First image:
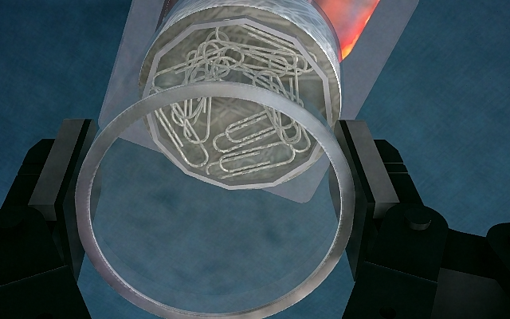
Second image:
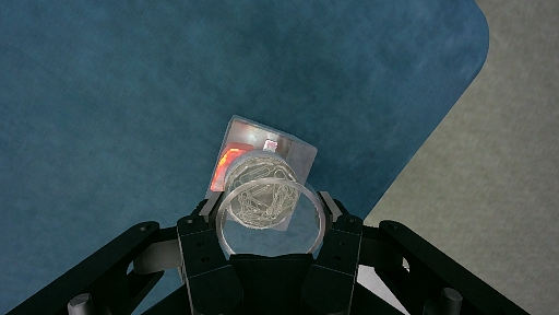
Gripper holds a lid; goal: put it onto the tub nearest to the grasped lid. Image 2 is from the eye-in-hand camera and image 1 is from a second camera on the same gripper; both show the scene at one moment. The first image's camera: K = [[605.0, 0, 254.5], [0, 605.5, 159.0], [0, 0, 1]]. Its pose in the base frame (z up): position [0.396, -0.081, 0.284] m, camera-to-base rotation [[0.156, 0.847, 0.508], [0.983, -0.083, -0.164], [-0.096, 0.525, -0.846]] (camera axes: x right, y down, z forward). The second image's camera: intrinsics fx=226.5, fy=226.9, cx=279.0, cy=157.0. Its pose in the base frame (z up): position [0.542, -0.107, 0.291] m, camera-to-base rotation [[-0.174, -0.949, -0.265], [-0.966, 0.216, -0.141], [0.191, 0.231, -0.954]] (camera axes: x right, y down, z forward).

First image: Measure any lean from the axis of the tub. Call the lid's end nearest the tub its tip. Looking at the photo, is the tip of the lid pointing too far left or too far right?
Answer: It's pointing too far left.
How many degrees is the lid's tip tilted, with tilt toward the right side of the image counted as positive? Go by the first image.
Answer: -7°
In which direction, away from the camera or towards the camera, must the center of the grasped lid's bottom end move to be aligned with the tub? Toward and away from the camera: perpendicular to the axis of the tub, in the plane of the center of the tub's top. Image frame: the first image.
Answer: towards
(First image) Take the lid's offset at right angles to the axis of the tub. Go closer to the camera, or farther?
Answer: Closer.
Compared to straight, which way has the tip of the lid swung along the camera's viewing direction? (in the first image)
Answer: Away from the camera
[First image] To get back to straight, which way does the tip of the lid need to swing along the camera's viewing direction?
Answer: Toward the camera
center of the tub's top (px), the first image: (236, 111)
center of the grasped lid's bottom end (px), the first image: (216, 190)
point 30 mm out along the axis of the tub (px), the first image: (221, 167)
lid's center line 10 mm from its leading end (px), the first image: (217, 212)
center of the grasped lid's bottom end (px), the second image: (271, 215)
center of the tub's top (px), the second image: (263, 196)
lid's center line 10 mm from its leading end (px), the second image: (271, 226)
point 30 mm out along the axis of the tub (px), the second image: (269, 215)
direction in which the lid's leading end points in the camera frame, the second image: [-0.03, -0.35, 0.94]
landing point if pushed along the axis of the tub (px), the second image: (263, 193)
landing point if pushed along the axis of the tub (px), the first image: (235, 119)
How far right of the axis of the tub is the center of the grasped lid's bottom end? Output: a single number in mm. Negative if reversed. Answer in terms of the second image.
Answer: 1
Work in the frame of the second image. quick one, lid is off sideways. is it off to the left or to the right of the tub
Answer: to the right
